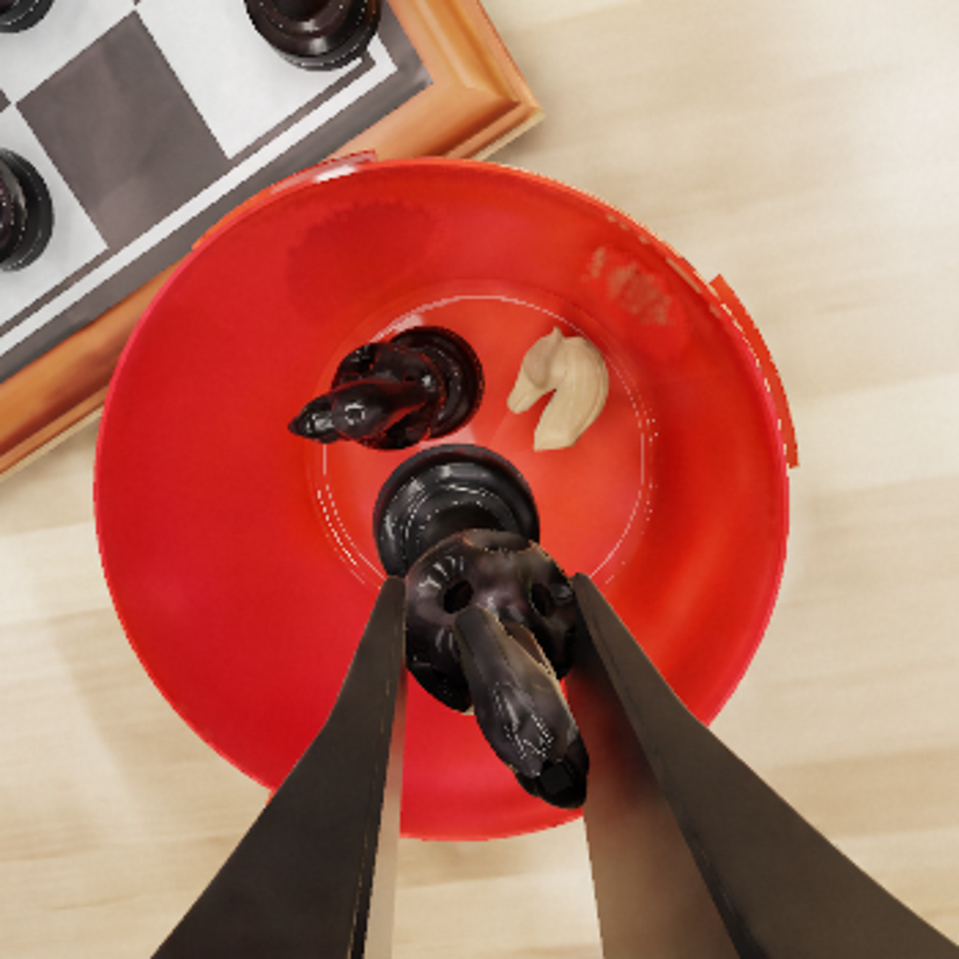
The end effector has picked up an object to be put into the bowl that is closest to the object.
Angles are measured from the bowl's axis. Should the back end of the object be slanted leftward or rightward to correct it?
It should be slanted leftward.

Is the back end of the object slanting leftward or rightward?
It slants rightward.

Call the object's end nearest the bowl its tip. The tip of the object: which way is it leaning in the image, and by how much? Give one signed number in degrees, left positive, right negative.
14°

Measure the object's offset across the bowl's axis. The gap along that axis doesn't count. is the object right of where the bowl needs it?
yes

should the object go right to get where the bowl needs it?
no

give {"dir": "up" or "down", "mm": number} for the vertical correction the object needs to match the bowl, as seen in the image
{"dir": "down", "mm": 2.5}

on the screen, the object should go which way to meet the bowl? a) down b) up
a

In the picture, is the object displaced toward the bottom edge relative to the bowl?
No

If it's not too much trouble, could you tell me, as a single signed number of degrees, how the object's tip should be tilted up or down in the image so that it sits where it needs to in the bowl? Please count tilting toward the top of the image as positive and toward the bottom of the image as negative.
-4°

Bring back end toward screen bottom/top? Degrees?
Toward screen top, 4°

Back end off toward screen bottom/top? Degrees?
Toward screen bottom, 4°
